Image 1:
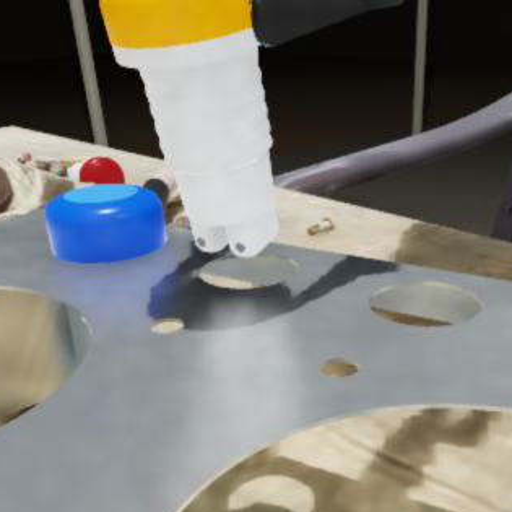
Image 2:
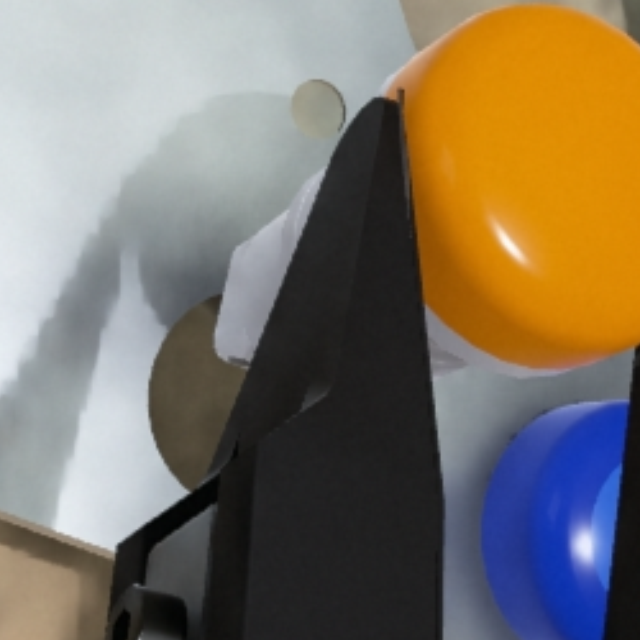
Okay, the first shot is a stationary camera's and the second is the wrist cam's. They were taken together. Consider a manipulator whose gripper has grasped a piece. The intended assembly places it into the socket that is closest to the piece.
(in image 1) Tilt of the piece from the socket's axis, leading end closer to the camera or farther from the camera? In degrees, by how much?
Farther, 7.8°

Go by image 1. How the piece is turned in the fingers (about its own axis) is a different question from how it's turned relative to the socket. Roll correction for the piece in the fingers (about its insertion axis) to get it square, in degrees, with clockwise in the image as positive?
-2.3°

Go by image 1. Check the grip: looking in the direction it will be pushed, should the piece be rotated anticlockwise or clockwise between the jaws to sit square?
It should be rotated anticlockwise between the jaws.

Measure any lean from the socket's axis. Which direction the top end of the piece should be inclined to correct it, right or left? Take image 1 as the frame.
It should be inclined to the right.

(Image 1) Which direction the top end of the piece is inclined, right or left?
It is inclined to the left.

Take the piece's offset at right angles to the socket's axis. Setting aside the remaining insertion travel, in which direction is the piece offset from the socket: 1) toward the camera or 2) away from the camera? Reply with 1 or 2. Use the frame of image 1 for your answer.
1

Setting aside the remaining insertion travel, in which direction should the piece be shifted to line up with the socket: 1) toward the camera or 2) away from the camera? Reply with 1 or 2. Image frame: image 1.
2
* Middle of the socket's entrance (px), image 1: (249, 269)
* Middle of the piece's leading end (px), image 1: (239, 245)
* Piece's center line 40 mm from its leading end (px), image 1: (192, 30)
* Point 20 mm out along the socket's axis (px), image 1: (241, 176)
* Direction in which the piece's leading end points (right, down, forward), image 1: [0.13, 0.77, 0.63]
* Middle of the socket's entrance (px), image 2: (252, 400)
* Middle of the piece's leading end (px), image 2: (280, 327)
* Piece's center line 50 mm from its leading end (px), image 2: (596, 156)
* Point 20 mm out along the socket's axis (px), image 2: (340, 388)
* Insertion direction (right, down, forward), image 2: [-0.41, 0.23, 0.88]
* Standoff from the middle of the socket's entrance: 8 mm
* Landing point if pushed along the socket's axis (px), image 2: (248, 333)
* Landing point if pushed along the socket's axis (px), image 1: (242, 280)

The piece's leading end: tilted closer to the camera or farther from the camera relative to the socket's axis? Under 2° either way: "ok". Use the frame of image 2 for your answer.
Closer

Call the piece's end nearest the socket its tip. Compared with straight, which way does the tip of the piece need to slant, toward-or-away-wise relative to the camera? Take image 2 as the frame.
Away from the camera
